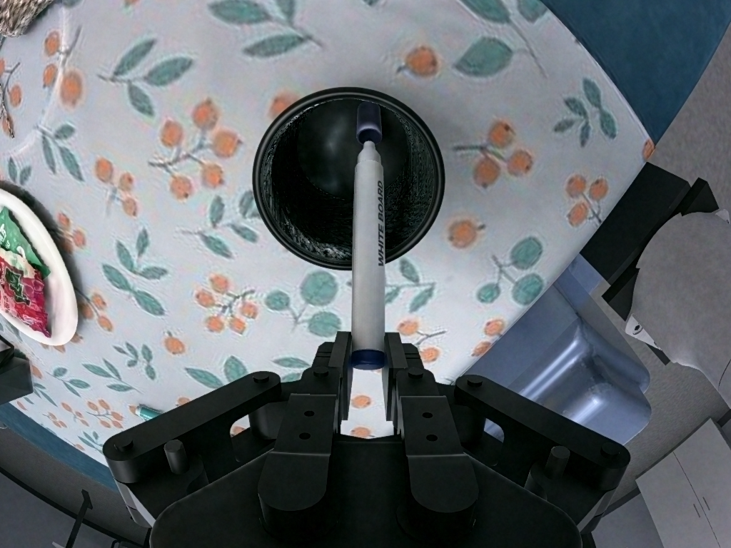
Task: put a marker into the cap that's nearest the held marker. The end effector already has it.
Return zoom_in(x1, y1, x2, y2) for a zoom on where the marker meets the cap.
zoom_in(330, 80, 430, 180)
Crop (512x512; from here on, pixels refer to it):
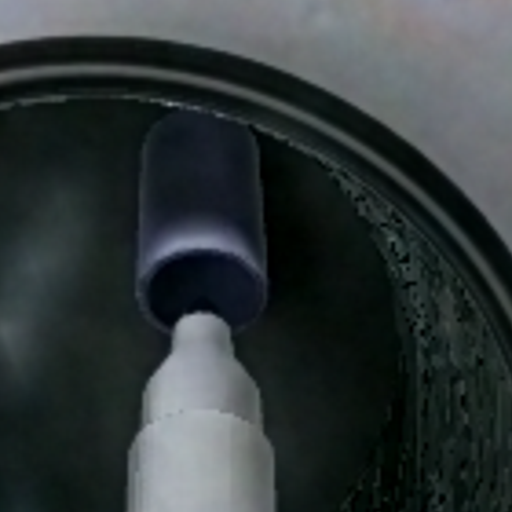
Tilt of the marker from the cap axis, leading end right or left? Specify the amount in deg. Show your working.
Leading end at (201, 299)
30 mm back along its center line: (201, 485)
If it were straight, that would be at (205, 486)
The difference has a component of 4.0 px left
At about 9.54 px/mm, that's 4.0 / 9.54 = 0.4 mm
Its tail end leans asin(0.4 / 30) = 1° that way, so its leading end points right
Final answer: 1° right
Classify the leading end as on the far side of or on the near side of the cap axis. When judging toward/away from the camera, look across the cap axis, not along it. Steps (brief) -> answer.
Leading end at (201, 299), cap at (202, 295)
Gap along the axis ≈ 9.1 mm
Pushed straight in, it lands at (201, 250)
Its miss has a component of 45.1 px to the near side
Scale that way ≈ 6.2 px/mm
Offset = 45.1 / 6.2 = 7.3 mm
Final answer: Near side
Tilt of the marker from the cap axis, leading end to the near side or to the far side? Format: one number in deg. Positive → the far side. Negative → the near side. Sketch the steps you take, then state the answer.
If it were straight, the marker would be seen about 41° from end-on
It's seen about 41° from end-on
Its tail end leans 41 - 41 = 0°
Final answer: 0
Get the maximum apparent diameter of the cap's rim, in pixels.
111
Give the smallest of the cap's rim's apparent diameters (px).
82
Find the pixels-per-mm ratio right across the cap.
8.3
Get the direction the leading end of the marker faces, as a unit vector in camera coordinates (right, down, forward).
[0.01, -0.89, 0.46]
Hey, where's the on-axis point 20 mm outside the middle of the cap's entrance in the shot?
(204, 408)
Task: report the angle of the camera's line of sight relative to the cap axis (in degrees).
41
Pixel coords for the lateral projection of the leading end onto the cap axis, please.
(203, 344)
